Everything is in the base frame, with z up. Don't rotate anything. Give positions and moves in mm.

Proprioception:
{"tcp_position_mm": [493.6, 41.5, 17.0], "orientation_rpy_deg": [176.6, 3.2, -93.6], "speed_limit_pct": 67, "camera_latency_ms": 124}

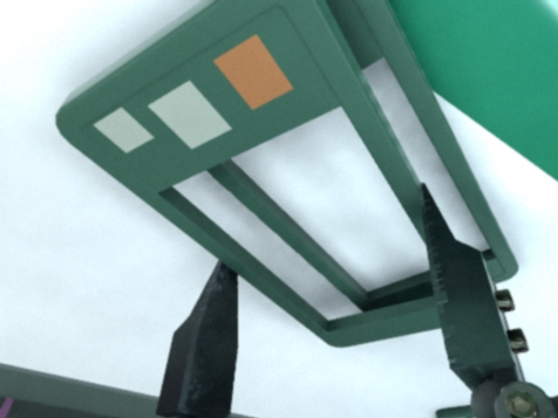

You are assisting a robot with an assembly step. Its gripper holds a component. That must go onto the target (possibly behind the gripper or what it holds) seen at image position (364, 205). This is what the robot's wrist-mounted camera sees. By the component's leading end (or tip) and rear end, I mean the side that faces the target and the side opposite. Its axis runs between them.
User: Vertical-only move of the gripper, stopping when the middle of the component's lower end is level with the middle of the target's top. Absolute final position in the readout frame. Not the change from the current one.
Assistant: [493.6, 41.5, 5.2]

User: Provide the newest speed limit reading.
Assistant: 67%

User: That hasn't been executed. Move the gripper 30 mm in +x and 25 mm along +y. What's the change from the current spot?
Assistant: [30.0, 25.0, 0.0]
